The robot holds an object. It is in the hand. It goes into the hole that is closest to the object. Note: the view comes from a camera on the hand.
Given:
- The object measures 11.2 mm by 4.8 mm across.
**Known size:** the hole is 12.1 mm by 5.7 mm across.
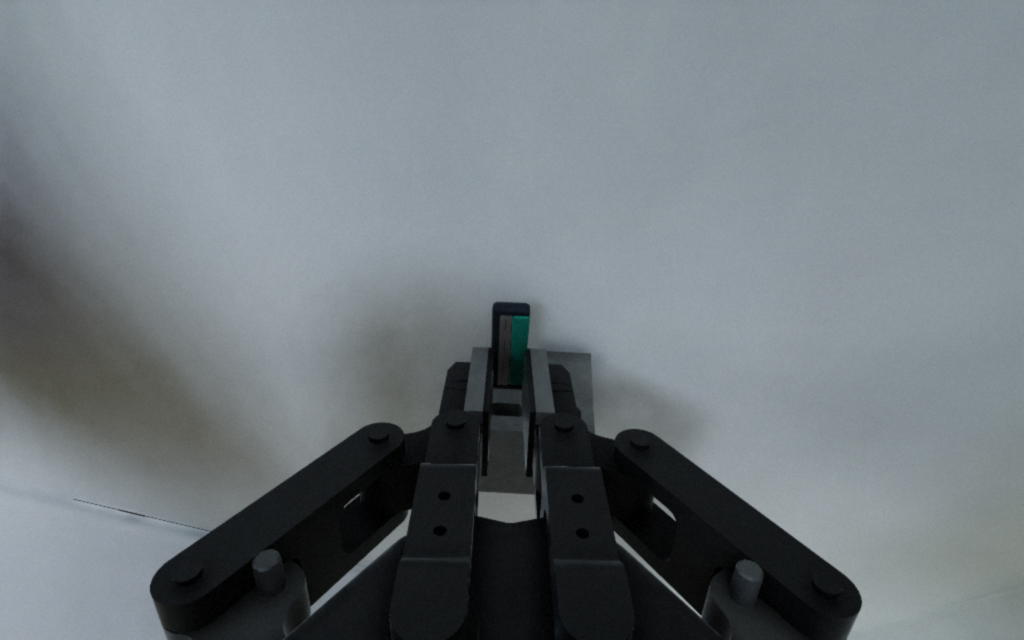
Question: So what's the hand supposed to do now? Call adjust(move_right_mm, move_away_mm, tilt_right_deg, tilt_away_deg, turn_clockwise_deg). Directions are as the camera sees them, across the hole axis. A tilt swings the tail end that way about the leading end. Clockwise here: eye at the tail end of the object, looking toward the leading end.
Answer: adjust(-0.2, 4.1, -1, 1, 1)
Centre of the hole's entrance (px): (506, 409)
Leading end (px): (507, 383)
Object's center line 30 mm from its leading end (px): (510, 325)
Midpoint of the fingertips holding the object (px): (507, 384)
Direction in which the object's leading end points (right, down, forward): [-0.04, 0.67, 0.74]
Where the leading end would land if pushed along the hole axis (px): (506, 418)
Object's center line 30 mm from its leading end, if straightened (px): (508, 324)
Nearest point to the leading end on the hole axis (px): (506, 374)
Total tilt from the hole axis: 1°
